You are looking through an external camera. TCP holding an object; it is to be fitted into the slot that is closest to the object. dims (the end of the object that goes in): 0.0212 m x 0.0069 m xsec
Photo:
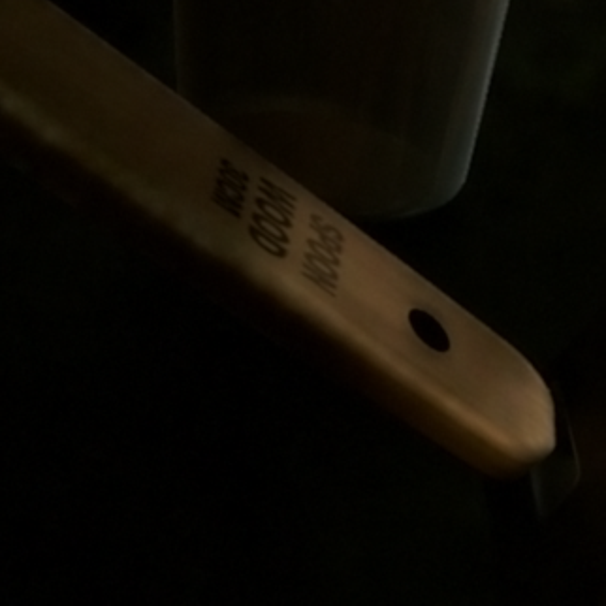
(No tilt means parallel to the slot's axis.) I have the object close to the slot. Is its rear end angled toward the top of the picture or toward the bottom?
Top
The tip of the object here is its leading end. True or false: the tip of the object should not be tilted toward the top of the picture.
False
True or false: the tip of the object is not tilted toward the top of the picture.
True
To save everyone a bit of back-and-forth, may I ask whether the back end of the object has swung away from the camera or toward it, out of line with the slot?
Toward
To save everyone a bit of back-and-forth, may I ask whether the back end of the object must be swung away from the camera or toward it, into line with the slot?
Away
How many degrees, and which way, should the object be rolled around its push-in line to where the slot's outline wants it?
8° counterclockwise.
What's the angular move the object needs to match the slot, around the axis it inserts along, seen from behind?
8 degrees counterclockwise
